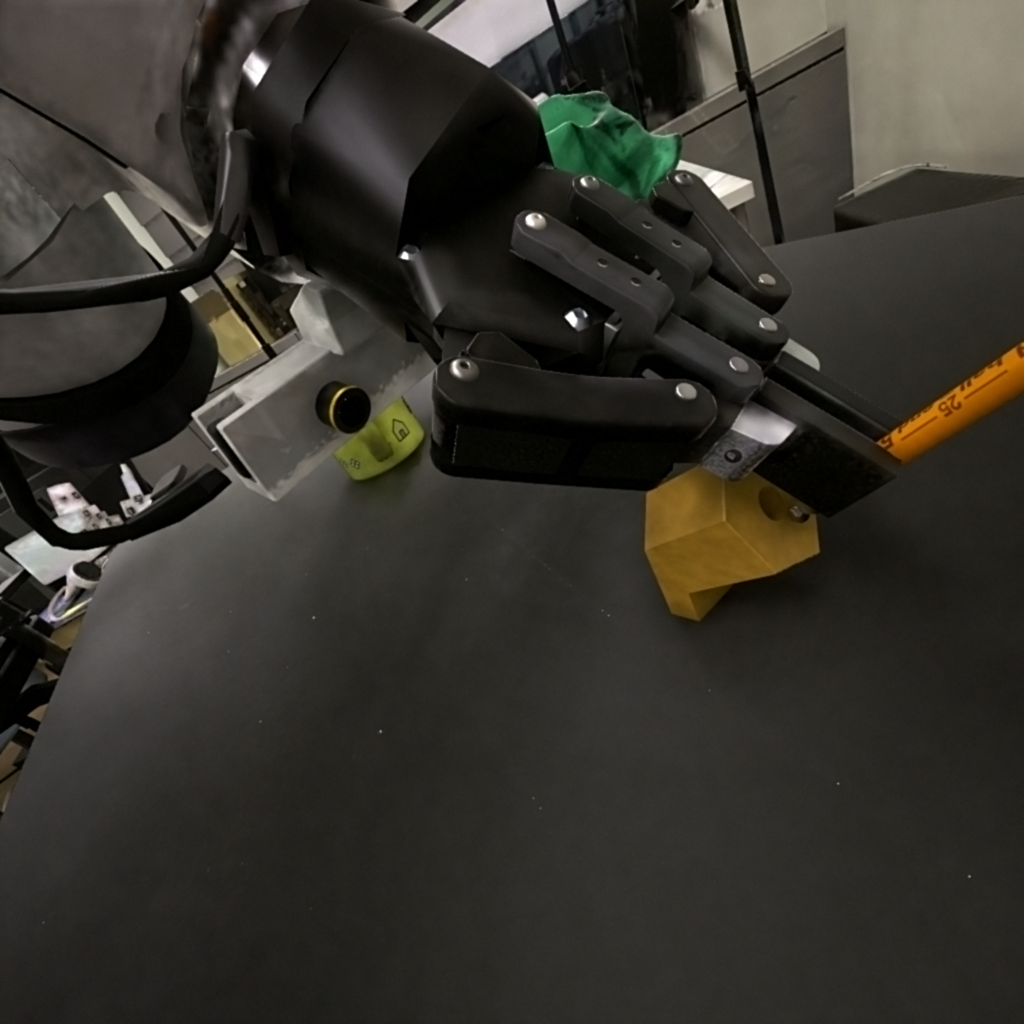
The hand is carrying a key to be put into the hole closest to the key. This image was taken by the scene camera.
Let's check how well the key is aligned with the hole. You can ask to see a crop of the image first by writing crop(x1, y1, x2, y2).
crop(740, 480, 840, 580)
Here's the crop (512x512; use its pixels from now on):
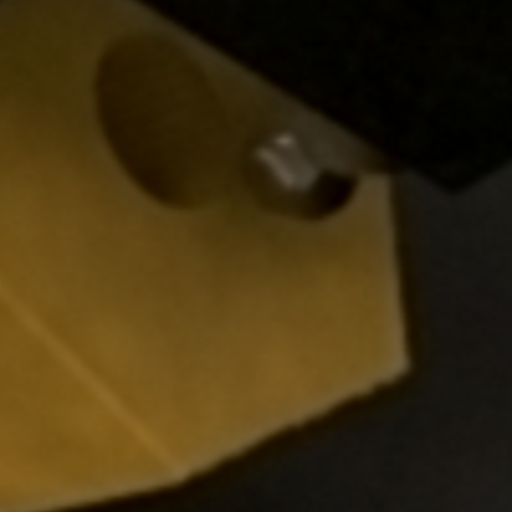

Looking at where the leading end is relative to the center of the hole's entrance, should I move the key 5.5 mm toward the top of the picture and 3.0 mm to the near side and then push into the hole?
Not yet. Tilt the key's rear end 12 degrees toward the bottom of the picture and 7 degrees to the far side, pivoting on its leading end. Then make that move, and slide it straight in.
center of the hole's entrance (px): [164, 120]
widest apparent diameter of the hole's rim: 191 px
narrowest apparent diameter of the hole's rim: 120 px
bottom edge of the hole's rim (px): [204, 208]
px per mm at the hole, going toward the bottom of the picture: 17.3
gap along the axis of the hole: 2.5 mm
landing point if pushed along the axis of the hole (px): [234, 195]
